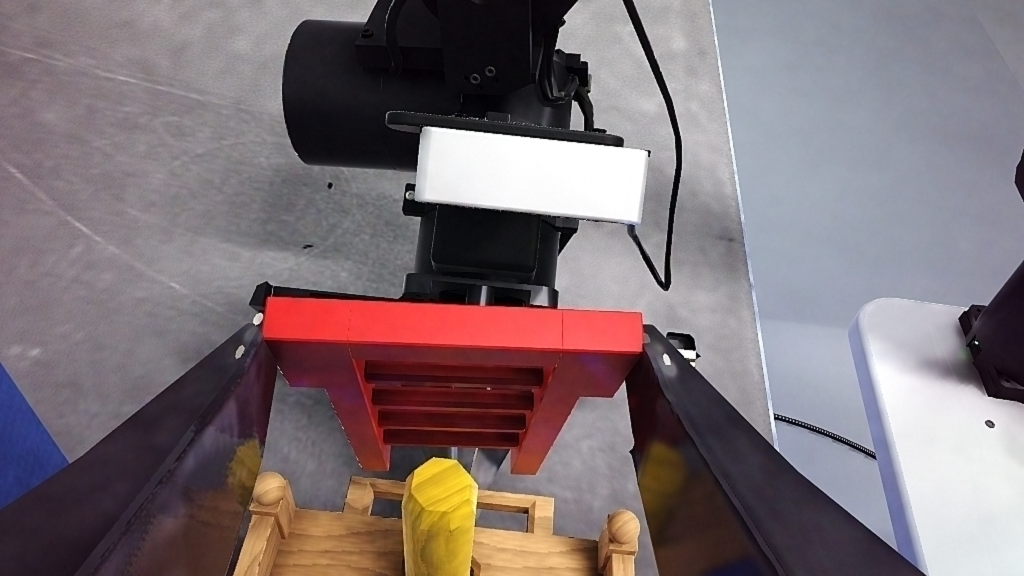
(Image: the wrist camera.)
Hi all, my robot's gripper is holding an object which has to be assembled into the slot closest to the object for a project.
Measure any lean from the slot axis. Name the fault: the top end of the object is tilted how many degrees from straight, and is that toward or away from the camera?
17.5 degrees toward the camera
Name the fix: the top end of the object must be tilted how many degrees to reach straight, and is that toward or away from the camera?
17.5 degrees away from the camera
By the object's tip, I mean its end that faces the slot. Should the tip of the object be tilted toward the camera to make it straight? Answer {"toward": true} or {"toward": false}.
{"toward": true}
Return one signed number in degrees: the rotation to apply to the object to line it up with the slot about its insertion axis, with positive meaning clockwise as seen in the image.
5.0
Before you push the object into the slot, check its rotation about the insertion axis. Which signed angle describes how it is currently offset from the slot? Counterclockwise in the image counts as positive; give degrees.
+5.0°
